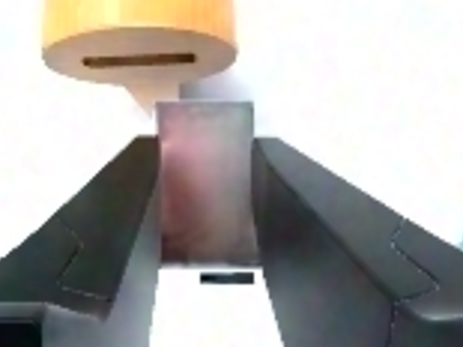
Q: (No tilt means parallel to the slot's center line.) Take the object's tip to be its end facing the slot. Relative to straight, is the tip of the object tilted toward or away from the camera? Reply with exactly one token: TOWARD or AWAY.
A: AWAY
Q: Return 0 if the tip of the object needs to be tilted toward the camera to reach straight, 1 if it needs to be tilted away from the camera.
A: 0
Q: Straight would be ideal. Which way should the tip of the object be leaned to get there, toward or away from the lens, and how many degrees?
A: Toward the lens, 2.8°
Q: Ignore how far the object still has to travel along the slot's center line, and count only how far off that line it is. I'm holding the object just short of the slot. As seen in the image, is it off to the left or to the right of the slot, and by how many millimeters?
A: To the right, 11 mm
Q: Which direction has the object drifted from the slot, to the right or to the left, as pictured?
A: It has drifted to the right.
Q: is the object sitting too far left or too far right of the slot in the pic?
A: too far right
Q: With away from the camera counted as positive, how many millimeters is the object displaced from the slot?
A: 3 mm
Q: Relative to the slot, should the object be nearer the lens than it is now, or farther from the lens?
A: Nearer
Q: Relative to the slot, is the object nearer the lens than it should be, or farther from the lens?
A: Farther
